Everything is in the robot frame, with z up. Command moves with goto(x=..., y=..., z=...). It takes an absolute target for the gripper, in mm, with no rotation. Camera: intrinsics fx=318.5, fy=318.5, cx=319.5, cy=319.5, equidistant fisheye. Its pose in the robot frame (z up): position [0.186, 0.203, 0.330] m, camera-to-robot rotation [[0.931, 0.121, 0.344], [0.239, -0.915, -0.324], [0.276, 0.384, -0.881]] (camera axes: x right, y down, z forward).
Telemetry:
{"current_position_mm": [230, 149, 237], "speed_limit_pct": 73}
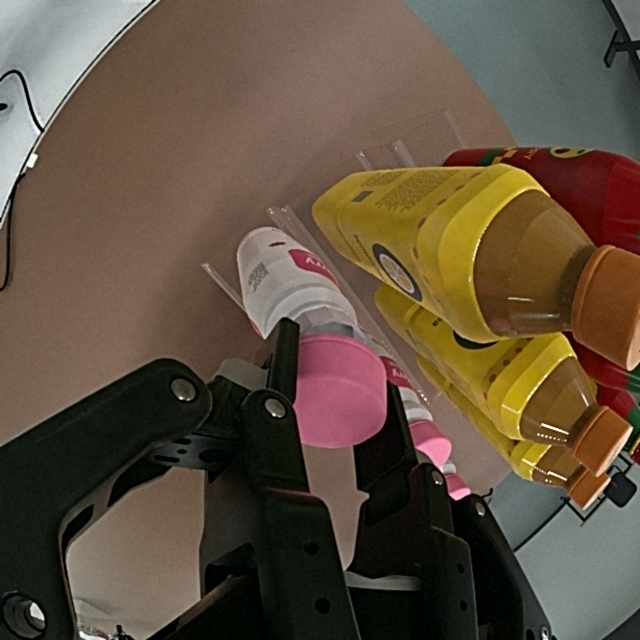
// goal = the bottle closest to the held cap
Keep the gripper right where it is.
goto(x=230, y=149, z=237)
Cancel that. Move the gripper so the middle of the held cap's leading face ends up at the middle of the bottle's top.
goto(x=233, y=150, z=226)
